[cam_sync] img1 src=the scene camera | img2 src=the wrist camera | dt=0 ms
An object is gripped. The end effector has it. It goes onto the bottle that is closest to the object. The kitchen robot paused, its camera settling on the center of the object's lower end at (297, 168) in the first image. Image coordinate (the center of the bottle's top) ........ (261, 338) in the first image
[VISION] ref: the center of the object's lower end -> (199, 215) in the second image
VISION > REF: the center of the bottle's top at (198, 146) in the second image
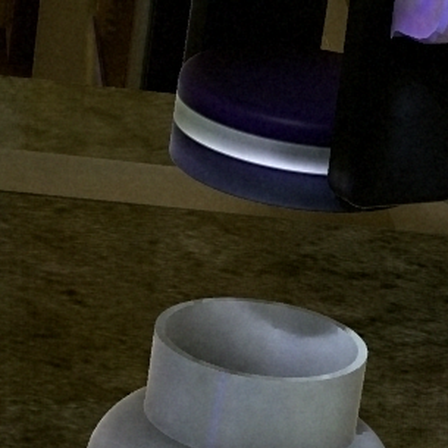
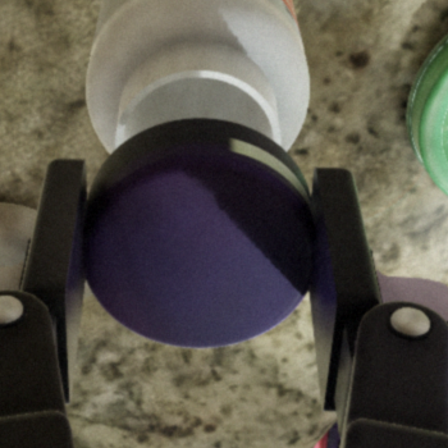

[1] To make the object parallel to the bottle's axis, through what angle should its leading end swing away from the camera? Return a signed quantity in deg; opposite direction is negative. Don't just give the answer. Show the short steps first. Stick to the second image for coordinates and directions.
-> If it were straight, the object would be seen about 34° from end-on
It's seen about 34° from end-on
Its tail end leans 34 - 34 = 0°
So: 0
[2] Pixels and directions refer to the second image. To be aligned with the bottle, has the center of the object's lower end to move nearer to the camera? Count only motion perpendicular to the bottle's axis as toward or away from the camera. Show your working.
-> The second image: leading end at (199, 215), bottle at (198, 146)
The first image: leading end at (297, 168), bottle at (261, 338)
Let g be the gap along the axis, d the offset away from the second image's camera, and s the offset to the right in the second image
s ≈ 0.1 mm
In the second image it looks 12.3 mm out along the axis: 0.5 g + 0.87 d = 12.3
In the first image it looks 26.8 mm out along the axis: 0.93 g - 0.22 d - 0.29 s = 26.8
Solving: g = 28.3 mm, d = -2.1 mm
So: No
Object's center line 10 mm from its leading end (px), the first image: (305, 107)
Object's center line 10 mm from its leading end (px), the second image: (199, 248)
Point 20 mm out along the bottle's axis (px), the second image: (198, 199)
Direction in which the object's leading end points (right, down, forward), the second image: [0.01, -0.57, 0.82]
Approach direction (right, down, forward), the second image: [0.01, -0.57, 0.82]
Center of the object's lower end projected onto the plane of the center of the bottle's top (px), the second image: (198, 137)
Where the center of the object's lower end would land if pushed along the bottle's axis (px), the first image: (272, 337)
